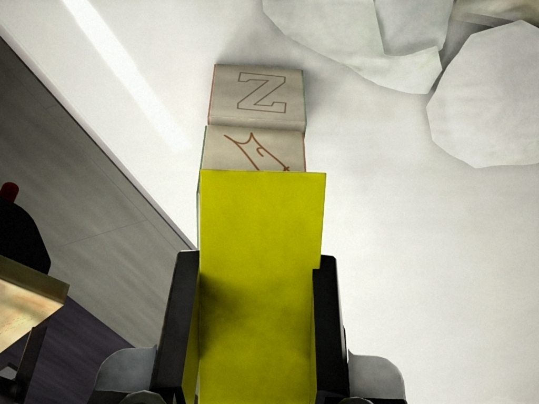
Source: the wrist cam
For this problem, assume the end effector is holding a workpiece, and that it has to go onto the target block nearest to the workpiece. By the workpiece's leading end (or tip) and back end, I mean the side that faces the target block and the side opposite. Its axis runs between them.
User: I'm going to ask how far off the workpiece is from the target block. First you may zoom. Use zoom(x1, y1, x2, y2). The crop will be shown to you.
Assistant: zoom(100, 74, 430, 404)
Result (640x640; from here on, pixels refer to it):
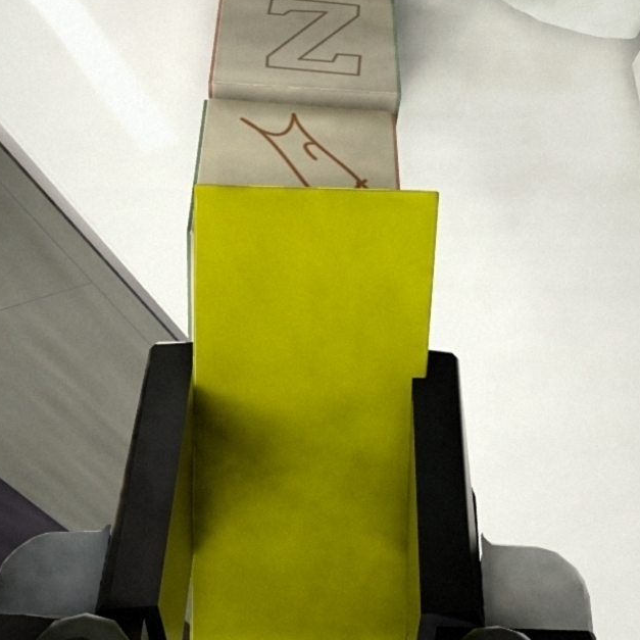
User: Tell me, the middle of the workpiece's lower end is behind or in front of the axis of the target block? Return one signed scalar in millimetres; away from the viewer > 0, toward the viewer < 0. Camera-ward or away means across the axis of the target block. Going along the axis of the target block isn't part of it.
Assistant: -2.2
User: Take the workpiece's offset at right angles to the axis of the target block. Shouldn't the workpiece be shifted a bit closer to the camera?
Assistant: No
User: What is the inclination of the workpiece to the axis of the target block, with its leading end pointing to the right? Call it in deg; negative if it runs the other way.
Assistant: 1
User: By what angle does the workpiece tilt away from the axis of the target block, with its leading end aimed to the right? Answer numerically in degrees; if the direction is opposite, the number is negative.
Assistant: 1
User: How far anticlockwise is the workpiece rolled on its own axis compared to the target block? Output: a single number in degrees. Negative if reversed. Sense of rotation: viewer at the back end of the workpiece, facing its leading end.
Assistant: 3
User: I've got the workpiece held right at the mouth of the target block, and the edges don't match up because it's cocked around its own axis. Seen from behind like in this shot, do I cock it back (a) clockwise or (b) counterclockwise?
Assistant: a
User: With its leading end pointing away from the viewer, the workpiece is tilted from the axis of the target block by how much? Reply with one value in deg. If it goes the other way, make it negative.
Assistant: 10
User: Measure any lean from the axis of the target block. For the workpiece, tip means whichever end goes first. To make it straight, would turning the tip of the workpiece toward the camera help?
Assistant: Yes
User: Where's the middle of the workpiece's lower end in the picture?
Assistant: [310, 366]
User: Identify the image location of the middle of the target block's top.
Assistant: [289, 306]
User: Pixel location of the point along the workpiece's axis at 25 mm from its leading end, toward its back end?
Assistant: [305, 512]
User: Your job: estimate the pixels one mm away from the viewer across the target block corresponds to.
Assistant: 4.2
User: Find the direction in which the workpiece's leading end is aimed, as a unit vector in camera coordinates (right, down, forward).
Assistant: [0.01, -0.61, 0.79]
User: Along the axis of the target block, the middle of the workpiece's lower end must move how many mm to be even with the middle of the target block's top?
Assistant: 12.6 mm
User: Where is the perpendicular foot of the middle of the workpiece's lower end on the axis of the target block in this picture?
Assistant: [287, 374]
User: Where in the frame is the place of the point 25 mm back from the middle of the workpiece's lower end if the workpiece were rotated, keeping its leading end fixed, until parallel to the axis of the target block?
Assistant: [308, 531]
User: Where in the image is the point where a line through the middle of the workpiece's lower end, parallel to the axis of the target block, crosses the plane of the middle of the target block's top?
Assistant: [311, 297]
